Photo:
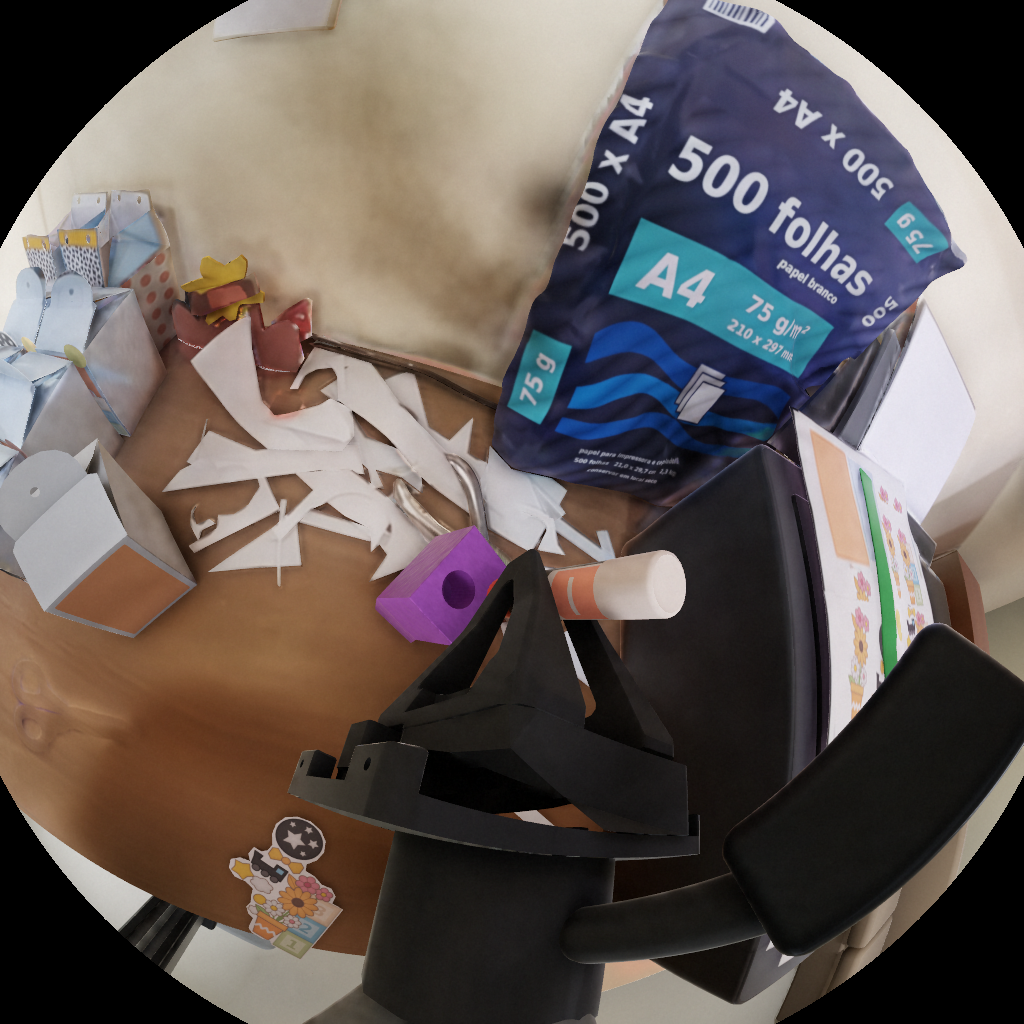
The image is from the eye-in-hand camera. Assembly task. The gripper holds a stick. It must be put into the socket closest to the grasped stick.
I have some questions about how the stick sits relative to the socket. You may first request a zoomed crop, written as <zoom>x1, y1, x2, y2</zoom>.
<zoom>420, 440, 670, 690</zoom>
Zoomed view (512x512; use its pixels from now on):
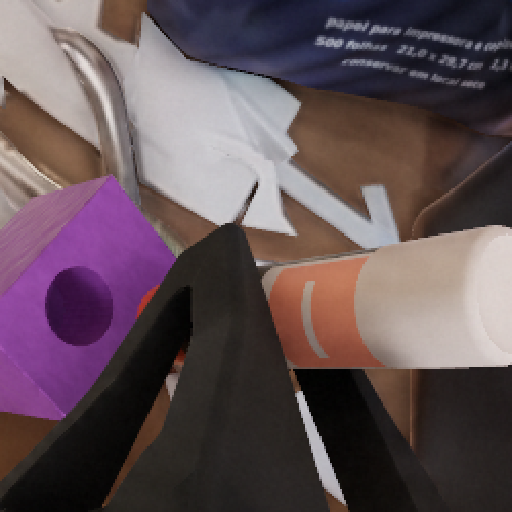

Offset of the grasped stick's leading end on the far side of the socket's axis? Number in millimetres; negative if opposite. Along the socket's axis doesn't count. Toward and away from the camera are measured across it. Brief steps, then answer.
Leading end at x=169, y=322, socket at x=80, y=306
Gap along the axis ≈ 30.1 mm
Pushed straight in, it lands at x=89, y=325
Its miss has a component of 8.3 px away from the camera
Scale that way ≈ 3.59 px/mm
Offset = 8.3 / 3.59 = 2.3 mm
So: 2.3

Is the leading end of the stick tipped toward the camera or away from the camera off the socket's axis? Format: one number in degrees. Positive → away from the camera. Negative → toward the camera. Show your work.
Leading end at x=169, y=322
50 mm back along its center line: x=341, y=310
If it were straight, that would be at x=365, y=310
The difference has a component of 22.2 px toward the camera
At about 3.89 px/mm, that's 22.2 / 3.89 = 5.7 mm
Its tail end leans asin(5.7 / 50) = 7° that way, so its leading end points away from the camera
So: 7

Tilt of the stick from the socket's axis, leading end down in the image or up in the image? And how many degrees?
0 deg

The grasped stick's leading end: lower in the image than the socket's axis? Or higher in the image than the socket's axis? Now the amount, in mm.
lower, 4.6 mm

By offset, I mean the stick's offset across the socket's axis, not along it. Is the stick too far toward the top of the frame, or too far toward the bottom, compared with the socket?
Too far toward the bottom
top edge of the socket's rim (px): x=77, y=266
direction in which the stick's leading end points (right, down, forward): [-0.55, 0.21, 0.81]
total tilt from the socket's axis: 7 deg
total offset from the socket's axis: 5.1 mm
